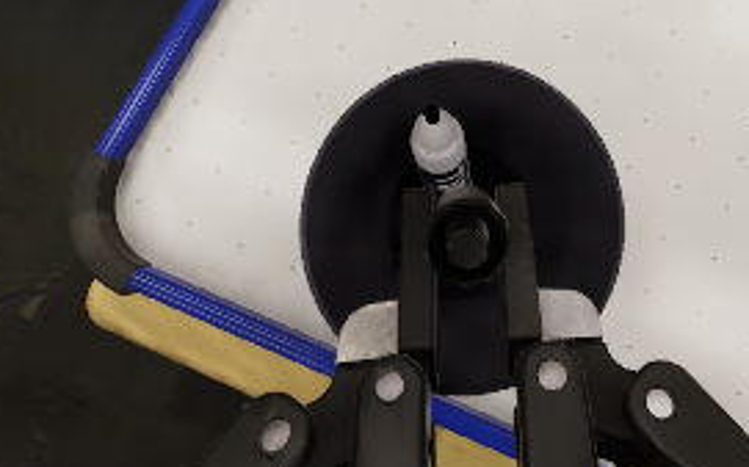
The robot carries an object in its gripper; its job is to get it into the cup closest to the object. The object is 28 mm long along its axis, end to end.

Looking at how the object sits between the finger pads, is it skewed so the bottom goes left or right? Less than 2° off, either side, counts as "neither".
neither
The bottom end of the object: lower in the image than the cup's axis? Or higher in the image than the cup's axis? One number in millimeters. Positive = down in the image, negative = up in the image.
0.8
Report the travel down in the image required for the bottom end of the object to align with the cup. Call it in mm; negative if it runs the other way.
-0.8
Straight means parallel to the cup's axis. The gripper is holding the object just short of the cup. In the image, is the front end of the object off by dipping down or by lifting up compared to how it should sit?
up
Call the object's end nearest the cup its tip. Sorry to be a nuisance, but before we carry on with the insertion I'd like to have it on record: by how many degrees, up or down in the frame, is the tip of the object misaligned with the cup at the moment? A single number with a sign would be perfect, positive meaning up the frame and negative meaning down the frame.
+14.6°
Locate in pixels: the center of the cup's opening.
(464, 213)
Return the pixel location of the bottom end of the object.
(465, 216)
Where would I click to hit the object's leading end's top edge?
(465, 184)
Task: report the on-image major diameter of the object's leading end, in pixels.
64
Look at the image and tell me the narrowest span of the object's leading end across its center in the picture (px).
63
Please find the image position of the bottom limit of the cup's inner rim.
(462, 389)
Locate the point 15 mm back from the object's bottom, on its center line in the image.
(466, 232)
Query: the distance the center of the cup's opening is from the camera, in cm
16.0 cm
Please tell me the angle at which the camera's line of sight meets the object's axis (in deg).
13.4
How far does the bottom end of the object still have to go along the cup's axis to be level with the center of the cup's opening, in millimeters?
Can't tell exactly from nearly end-on: probably 4 to 21 mm. A side view would help.
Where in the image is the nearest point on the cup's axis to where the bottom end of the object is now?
(465, 212)
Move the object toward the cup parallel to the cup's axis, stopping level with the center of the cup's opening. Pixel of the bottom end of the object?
(464, 217)
